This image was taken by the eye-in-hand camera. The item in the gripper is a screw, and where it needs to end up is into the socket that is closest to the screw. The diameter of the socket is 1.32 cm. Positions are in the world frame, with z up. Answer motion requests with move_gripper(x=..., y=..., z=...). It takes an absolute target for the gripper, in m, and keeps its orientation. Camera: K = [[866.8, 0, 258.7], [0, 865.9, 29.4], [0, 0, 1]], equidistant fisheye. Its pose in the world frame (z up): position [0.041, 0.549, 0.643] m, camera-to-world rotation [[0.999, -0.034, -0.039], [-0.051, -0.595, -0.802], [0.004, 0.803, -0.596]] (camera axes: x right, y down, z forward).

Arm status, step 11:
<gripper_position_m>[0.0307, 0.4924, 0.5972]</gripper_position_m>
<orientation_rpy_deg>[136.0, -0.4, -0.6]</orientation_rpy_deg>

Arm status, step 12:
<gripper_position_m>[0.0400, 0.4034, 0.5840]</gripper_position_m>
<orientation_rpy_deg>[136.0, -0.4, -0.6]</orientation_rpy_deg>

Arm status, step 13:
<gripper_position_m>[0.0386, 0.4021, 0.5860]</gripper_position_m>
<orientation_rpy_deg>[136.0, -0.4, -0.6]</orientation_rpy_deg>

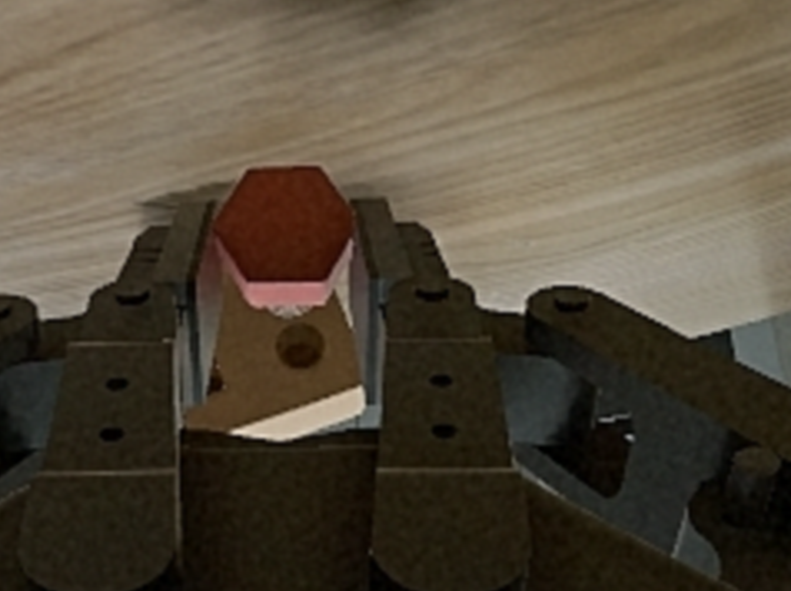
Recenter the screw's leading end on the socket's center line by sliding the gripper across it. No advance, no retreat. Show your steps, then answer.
Now at [0.0386, 0.4021, 0.5860]
Move by [0.0027, 0.0000, -0.0038]
x: 0.0386 + 0.0027 = 0.0413
y: 0.4021 + 0.0000 = 0.4021
z: 0.5860 - 0.0038 = 0.5822
So: move_gripper(x=0.0413, y=0.4021, z=0.5822)
